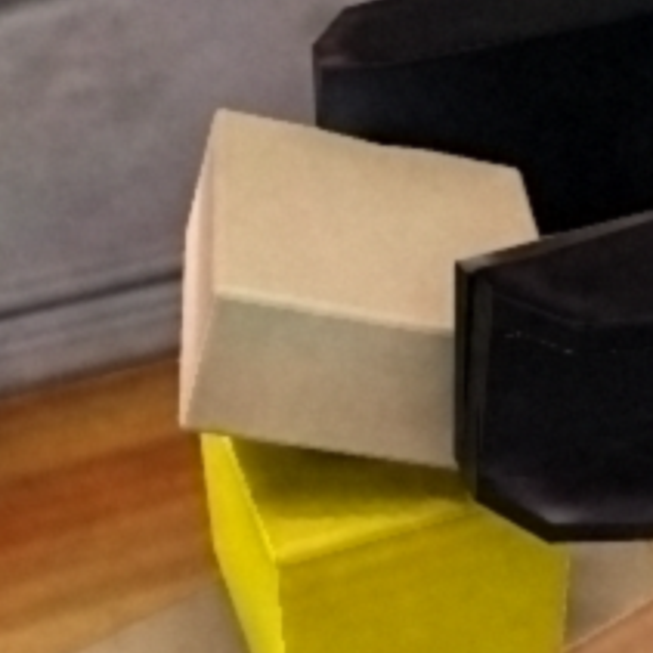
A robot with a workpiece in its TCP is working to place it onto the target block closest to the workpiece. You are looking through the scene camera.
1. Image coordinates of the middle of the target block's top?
[375, 404]
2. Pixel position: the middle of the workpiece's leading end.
[344, 352]
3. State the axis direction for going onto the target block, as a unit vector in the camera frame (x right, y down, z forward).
[-0.04, 0.79, 0.62]
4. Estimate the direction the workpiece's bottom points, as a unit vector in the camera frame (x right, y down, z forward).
[-0.30, 0.82, 0.49]
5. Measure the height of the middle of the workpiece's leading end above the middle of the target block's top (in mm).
5
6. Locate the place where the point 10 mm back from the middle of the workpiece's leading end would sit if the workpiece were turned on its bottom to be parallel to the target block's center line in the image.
[340, 263]
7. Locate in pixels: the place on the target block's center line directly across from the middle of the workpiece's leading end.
[374, 358]
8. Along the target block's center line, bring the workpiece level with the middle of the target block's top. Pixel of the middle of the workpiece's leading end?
[346, 398]
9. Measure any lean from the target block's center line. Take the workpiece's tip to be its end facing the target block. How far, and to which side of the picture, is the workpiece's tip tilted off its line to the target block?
16° to the left
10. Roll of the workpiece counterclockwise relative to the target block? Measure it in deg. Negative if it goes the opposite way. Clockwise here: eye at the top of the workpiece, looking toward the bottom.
-15
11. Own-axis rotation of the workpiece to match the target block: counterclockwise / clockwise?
counterclockwise
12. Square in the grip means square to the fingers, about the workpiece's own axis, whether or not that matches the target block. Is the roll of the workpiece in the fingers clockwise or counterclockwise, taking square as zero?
clockwise
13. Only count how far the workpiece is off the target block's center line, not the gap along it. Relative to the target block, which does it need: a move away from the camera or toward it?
toward
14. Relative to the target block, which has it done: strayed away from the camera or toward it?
away
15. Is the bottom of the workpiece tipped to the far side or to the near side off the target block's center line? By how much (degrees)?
5° to the near side
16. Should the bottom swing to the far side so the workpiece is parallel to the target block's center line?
yes
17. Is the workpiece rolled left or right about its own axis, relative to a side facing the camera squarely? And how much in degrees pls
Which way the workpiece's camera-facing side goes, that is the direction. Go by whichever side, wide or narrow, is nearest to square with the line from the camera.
13° right
